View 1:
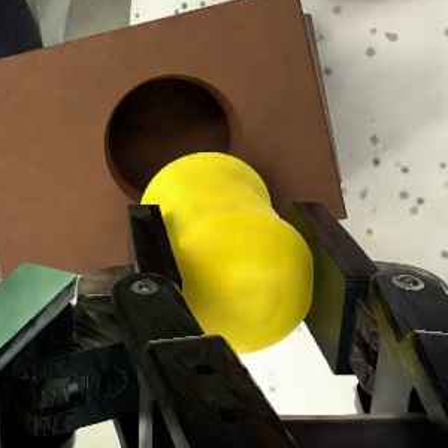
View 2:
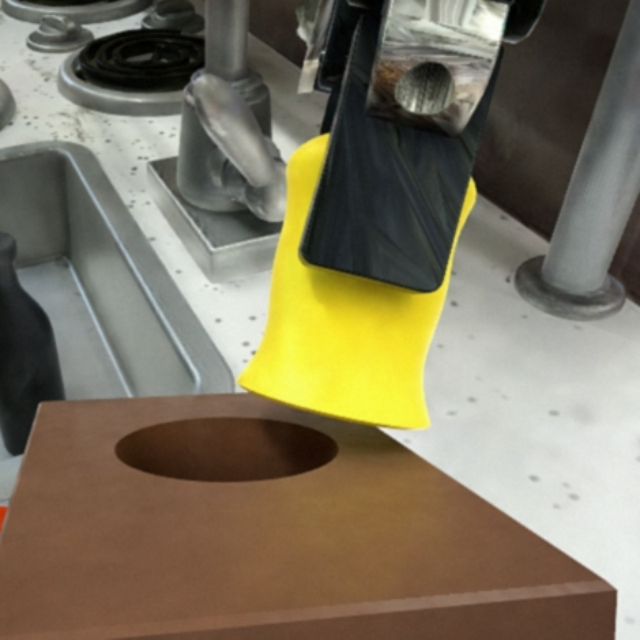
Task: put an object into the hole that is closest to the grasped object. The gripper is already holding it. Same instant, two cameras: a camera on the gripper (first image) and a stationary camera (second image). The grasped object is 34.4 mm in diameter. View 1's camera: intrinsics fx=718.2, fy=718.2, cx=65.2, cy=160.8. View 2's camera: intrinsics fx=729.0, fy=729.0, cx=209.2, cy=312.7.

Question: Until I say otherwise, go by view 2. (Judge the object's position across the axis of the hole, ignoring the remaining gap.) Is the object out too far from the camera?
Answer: Yes
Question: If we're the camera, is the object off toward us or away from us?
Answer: away from us
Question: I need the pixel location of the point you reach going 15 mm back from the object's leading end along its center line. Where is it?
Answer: [348, 321]
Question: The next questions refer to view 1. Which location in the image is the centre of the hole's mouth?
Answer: [173, 144]
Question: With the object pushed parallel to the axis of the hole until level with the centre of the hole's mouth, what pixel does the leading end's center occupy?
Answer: [202, 211]
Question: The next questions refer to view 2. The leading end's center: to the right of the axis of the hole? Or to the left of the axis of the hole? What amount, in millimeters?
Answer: 18 mm right
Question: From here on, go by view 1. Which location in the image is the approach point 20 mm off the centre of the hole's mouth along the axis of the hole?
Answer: [177, 149]
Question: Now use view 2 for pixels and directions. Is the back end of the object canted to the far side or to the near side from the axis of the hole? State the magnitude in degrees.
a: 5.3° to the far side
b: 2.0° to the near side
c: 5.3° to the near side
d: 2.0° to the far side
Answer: a
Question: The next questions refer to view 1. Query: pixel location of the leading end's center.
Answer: [204, 214]
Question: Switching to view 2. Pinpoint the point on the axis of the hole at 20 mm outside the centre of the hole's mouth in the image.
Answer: [225, 327]
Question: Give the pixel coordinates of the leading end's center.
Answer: [330, 404]
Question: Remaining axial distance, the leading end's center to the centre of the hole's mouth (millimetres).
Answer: 5 mm
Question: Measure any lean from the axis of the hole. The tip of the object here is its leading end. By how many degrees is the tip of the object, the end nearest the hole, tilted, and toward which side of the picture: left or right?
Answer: 12.0° to the left
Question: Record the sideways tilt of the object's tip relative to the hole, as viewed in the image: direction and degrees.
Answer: Left, 12.0°
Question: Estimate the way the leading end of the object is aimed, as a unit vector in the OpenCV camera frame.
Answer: [-0.21, 0.98, 0.03]
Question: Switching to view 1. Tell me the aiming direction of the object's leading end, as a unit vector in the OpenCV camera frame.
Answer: [0.01, -0.29, 0.96]
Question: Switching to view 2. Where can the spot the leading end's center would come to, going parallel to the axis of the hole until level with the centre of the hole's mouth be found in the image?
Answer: [330, 432]
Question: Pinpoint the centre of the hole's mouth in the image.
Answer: [226, 444]
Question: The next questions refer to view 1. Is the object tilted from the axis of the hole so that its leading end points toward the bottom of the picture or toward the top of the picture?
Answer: Up
